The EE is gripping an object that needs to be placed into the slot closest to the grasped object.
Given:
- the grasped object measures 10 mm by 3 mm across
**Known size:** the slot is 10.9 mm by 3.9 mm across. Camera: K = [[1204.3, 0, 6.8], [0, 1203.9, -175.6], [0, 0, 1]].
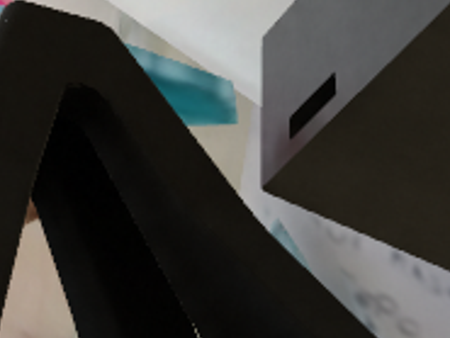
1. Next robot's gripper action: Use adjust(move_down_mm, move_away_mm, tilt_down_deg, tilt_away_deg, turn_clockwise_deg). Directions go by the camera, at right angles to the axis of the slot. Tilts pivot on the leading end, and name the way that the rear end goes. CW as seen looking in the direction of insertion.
adjust(-4.5, -6.3, -6, 7, 5)

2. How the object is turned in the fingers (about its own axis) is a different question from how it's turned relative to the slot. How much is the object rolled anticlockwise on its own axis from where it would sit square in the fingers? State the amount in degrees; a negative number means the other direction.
0
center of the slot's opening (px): (312, 106)
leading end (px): (238, 112)
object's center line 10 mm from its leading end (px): (172, 92)
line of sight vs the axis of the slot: 65°
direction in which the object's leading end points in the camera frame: [0.92, 0.32, 0.24]
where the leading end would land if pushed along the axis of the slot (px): (280, 130)
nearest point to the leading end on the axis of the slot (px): (269, 87)
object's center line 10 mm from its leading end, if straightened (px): (172, 83)
